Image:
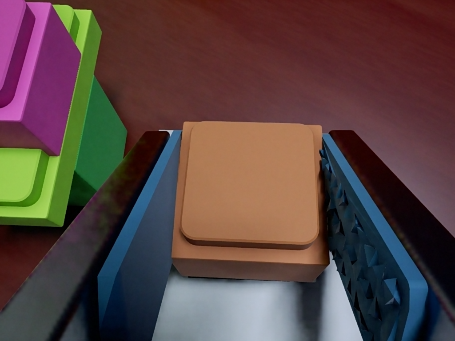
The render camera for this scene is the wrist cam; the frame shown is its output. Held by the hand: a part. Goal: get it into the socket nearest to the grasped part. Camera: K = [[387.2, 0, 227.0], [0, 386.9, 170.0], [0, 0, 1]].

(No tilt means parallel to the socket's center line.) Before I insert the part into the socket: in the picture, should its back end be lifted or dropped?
Dropped
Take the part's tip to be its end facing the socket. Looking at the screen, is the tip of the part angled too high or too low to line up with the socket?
Too low
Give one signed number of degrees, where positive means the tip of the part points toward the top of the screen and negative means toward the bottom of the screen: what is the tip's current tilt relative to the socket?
-4
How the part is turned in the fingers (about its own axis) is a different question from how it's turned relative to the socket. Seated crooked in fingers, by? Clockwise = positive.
+2°
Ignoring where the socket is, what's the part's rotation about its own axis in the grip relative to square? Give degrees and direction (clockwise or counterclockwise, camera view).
2° clockwise
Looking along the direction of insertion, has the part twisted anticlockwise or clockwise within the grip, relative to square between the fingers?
clockwise
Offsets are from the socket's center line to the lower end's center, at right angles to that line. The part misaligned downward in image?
Yes
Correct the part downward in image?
No
